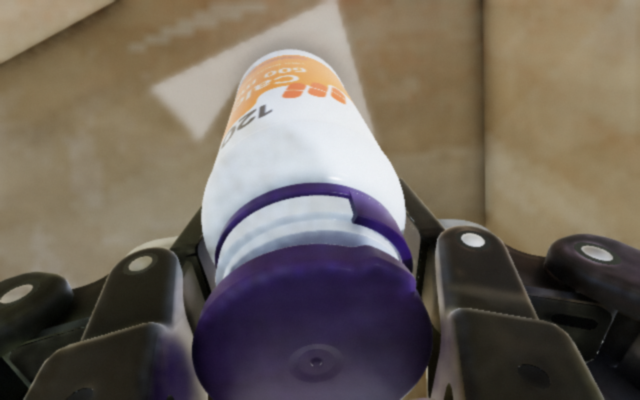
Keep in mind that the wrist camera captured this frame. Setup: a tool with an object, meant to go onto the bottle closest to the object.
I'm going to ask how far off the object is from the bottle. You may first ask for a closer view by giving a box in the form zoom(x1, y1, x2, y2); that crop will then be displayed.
zoom(160, 50, 510, 400)
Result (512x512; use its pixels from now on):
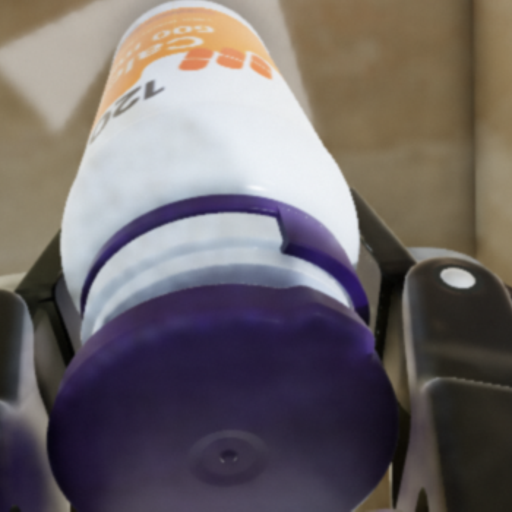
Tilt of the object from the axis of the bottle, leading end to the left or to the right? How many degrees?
right, 2°
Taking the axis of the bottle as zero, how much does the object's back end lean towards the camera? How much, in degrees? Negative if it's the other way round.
14
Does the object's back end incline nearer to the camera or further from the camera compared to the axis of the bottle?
nearer
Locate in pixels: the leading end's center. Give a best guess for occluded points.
(229, 417)
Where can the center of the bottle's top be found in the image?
(227, 360)
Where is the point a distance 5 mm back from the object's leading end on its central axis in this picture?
(231, 456)
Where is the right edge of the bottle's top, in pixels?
(356, 341)
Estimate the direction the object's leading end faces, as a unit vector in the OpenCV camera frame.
[-0.07, -0.41, 0.91]
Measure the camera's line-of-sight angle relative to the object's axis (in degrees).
50°
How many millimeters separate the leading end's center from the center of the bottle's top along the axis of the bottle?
7.6 mm
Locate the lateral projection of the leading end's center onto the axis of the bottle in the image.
(234, 416)
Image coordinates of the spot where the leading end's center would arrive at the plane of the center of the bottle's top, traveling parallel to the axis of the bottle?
(222, 361)
